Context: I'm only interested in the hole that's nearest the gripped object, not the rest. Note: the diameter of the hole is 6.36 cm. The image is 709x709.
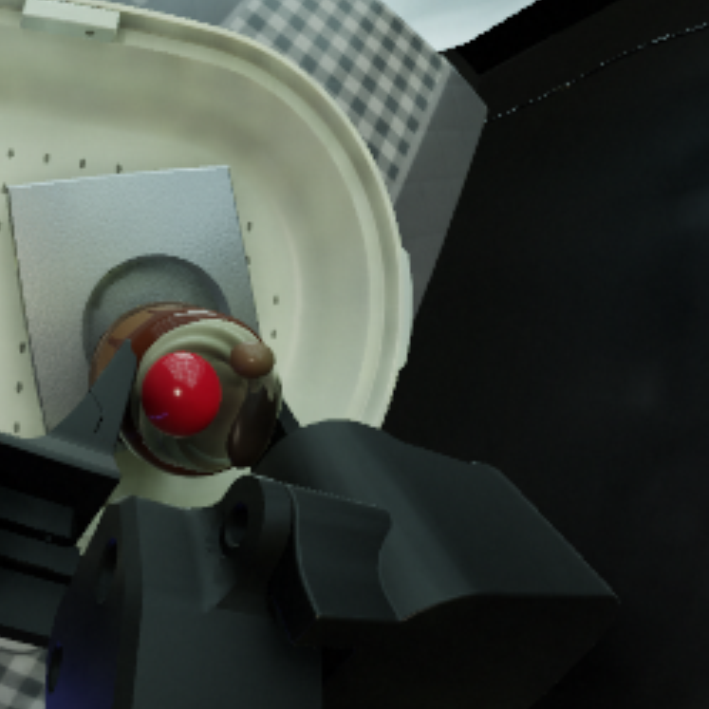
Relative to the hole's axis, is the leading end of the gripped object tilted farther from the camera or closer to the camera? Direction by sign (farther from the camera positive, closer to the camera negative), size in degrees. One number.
2
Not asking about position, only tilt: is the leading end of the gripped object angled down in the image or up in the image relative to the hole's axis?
up
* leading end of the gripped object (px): [167, 378]
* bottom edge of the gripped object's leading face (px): [169, 454]
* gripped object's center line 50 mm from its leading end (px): [206, 397]
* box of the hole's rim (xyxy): [81, 254, 233, 411]
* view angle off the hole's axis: 16°
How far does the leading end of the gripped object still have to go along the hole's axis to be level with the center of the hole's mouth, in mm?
Unclear from this far: about 0 to 23 mm. A closer look would help.
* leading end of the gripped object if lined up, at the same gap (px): [163, 331]
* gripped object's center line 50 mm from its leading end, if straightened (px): [212, 383]
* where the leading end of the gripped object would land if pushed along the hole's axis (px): [164, 378]
